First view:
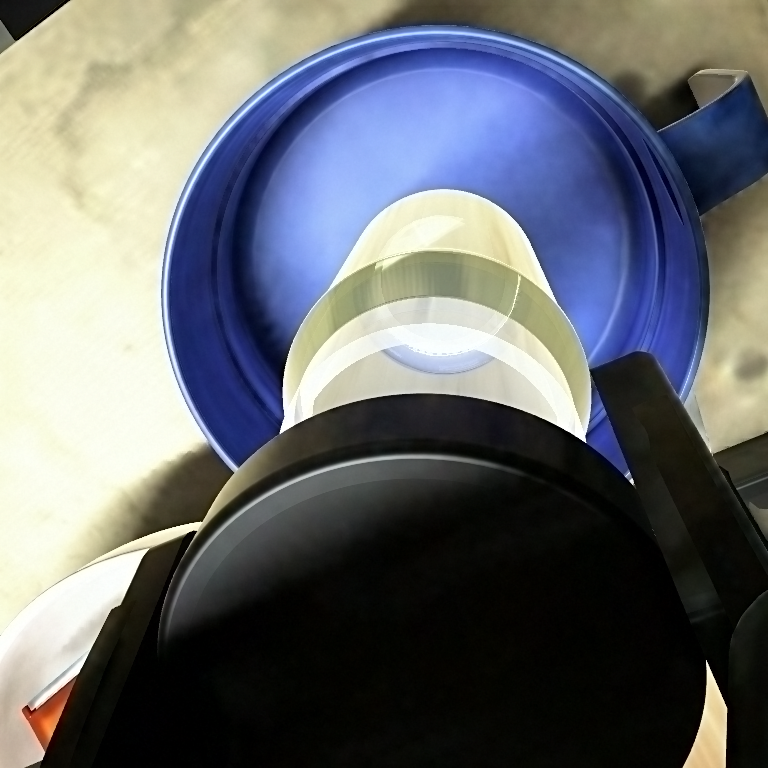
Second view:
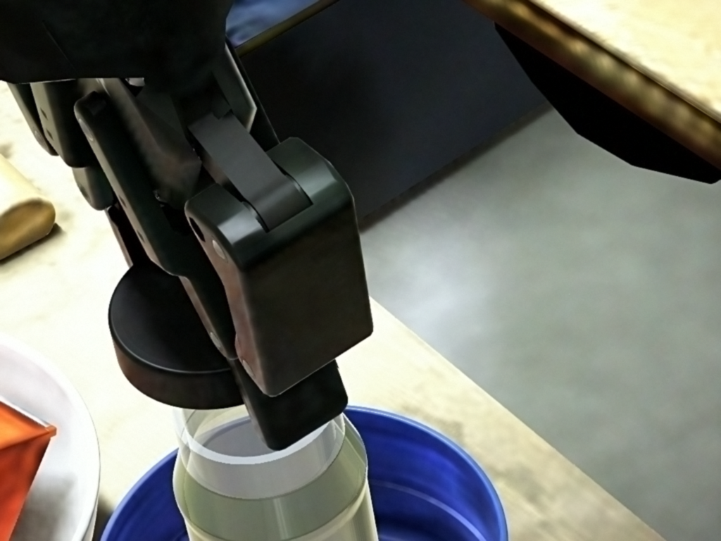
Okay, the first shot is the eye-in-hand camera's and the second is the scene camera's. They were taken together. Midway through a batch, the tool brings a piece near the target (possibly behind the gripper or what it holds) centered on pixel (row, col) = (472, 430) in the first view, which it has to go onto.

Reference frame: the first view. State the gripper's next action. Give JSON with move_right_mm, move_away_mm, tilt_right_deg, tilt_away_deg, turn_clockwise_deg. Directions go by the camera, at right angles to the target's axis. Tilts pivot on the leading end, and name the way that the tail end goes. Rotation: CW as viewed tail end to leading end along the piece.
{"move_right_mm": -0.8, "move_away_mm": -4.0, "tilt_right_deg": 1, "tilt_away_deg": 0, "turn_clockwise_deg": 0}
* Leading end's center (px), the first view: [428, 617]
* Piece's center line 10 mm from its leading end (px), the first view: [423, 684]
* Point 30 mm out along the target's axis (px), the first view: [420, 615]
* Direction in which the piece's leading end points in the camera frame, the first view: [0.09, -0.36, 0.93]
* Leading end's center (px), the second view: [221, 333]
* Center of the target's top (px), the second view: [254, 402]
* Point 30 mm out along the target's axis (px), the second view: [235, 312]
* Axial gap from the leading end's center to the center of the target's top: 25 mm
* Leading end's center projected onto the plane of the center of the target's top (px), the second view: [238, 406]
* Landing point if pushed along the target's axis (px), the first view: [434, 500]
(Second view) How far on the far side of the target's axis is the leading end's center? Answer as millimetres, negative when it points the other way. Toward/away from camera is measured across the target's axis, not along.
0
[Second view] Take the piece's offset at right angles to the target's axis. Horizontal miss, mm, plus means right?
-4 mm
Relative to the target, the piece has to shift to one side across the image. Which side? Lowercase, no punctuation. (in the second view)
right
